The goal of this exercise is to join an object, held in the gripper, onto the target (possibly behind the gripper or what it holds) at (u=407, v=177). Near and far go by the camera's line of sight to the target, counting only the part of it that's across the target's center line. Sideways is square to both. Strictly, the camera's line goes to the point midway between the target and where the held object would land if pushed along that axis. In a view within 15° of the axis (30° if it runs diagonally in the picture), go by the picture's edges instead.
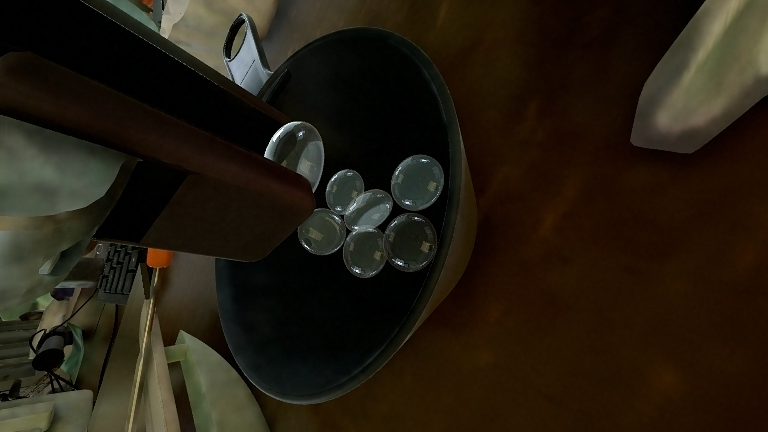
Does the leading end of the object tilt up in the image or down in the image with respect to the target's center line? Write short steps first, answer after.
Leading end at (308, 169)
10 mm back along its center line: (262, 156)
If it were straight, that would be at (266, 152)
The difference has a component of 5.8 px down in the image
At about 4.97 px/mm, that's 5.8 / 4.97 = 1.2 mm
Its tail end leans asin(1.2 / 10) = 7° that way, so its leading end points up in the image
=> up

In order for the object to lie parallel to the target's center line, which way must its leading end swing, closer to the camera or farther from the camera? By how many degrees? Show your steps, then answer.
Leading end at (308, 169)
10 mm back along its center line: (262, 156)
If it were straight, that would be at (266, 152)
The difference has a component of 3.2 px farther from the camera
At about 2.34 px/mm, that's 3.2 / 2.34 = 1.4 mm
Its tail end leans asin(1.4 / 10) = 8° that way, so its leading end points closer to the camera
=> 8 deg farther

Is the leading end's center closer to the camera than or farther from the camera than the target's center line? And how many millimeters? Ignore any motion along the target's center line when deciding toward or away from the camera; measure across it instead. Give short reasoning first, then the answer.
Leading end at (308, 169), target at (407, 177)
Gap along the axis ≈ 32.8 mm
Pushed straight on, it lands at (390, 202)
Its miss has a component of 4.0 px farther from the camera
Scale that way ≈ 2.44 px/mm
Offset = 4.0 / 2.44 = 1.6 mm
=> 1.6 mm farther
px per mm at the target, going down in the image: 3.2
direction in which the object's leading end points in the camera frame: [0.73, 0.14, 0.67]
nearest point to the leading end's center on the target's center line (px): (329, 131)
